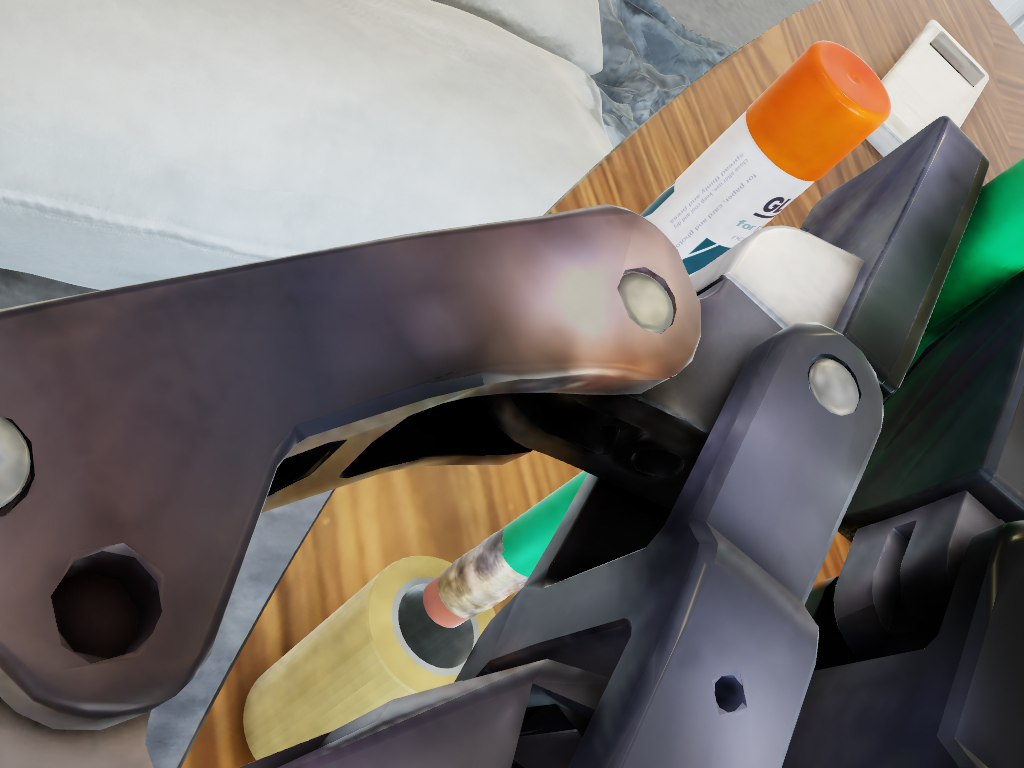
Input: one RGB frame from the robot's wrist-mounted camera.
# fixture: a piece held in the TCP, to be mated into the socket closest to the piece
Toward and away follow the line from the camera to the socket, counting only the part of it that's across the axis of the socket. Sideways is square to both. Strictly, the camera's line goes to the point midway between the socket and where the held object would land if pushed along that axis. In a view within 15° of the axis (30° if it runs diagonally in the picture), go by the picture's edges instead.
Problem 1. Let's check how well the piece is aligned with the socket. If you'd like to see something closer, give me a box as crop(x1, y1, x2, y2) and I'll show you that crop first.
crop(350, 510, 570, 730)
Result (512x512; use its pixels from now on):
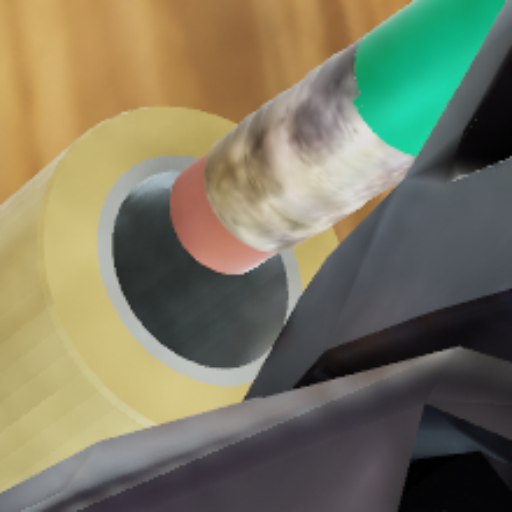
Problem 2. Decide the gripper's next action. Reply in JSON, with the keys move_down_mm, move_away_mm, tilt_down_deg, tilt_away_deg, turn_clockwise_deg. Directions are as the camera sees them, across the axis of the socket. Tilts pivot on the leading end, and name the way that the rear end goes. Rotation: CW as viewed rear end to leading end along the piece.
{"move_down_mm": 2.2, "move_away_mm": -2.5, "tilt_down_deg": -1, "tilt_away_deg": 0, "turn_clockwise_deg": 0}
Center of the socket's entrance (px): (201, 268)
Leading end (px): (213, 222)
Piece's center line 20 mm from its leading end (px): (358, 120)
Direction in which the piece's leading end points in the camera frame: [-0.55, 0.48, 0.68]
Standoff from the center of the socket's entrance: 1.1 mm
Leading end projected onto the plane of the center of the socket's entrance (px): (205, 228)
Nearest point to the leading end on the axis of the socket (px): (208, 263)
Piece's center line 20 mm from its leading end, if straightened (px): (355, 114)
